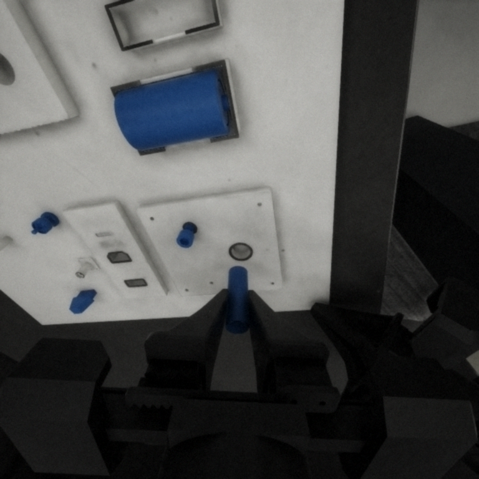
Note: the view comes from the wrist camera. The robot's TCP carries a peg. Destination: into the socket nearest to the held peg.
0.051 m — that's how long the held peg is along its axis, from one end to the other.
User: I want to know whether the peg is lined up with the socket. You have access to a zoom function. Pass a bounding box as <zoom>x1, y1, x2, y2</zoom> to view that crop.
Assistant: <zoom>180, 220, 300, 340</zoom>
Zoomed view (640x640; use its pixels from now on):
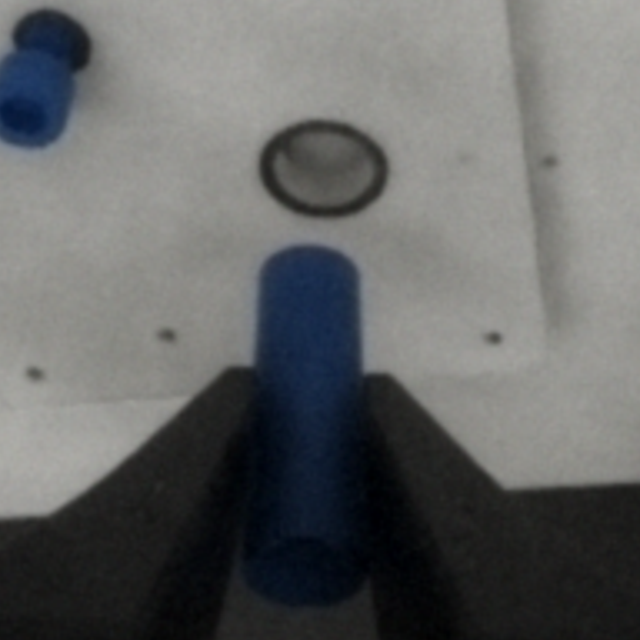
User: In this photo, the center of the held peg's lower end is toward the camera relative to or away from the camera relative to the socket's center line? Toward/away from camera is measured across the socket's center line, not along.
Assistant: Away
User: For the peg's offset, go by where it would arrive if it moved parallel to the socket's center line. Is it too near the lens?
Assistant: No
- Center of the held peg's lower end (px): x=309, y=278
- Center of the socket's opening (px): x=323, y=170
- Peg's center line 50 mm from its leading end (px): x=301, y=569
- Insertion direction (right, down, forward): [0.07, -0.62, 0.79]
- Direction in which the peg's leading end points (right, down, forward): [0.02, -0.63, 0.78]
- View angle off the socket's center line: 41 degrees
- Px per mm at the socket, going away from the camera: 4.5
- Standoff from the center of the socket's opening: 22.1 mm
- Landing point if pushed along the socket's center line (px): x=319, y=184
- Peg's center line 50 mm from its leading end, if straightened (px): x=280, y=565
